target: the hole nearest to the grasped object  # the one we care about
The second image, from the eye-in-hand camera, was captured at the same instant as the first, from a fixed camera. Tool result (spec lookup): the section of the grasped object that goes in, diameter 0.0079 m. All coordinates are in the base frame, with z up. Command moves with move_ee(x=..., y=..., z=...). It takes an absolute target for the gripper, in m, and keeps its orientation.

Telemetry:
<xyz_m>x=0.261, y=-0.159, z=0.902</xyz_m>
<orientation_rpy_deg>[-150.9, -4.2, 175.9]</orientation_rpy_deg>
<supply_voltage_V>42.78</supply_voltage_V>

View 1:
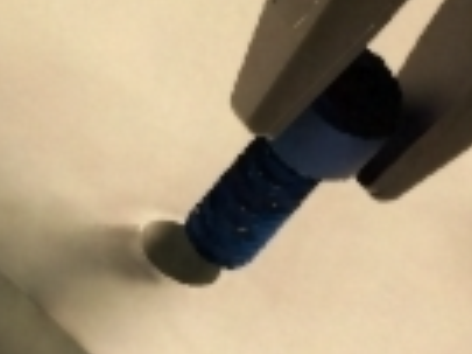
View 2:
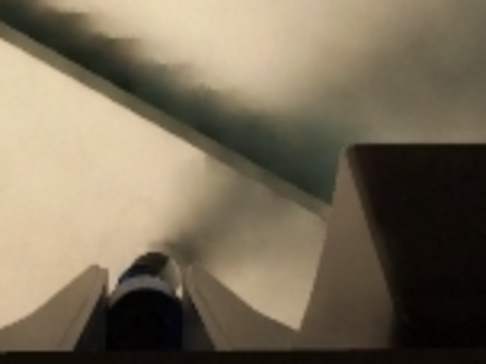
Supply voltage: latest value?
42.78 V
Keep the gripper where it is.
move_ee(x=0.261, y=-0.159, z=0.902)
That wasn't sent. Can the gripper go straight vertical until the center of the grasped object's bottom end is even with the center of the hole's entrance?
move_ee(x=0.261, y=-0.159, z=0.899)
